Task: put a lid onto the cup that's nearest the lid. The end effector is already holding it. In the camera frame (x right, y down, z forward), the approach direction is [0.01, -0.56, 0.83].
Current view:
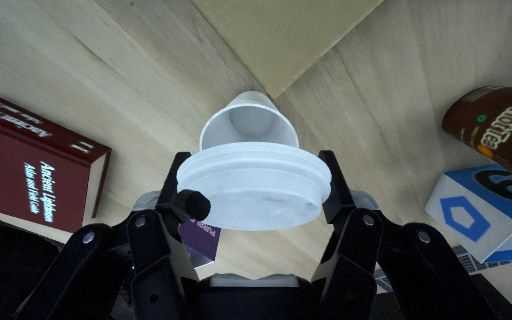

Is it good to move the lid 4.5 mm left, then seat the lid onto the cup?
Not yet. Tilt the lid's tail end 20.9° toward the camera, pivoting on its leading end. Then make that move, and push it straight on.
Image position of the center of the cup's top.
(249, 153)
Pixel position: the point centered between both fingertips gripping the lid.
(254, 149)
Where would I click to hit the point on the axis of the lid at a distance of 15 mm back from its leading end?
(254, 215)
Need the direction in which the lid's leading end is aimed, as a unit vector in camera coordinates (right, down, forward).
[0.00, -0.82, 0.57]
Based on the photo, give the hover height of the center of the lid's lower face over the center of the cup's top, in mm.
39.6 mm
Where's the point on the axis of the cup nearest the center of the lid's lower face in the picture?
(246, 189)
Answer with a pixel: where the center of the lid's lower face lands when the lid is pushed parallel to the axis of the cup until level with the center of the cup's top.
(255, 153)
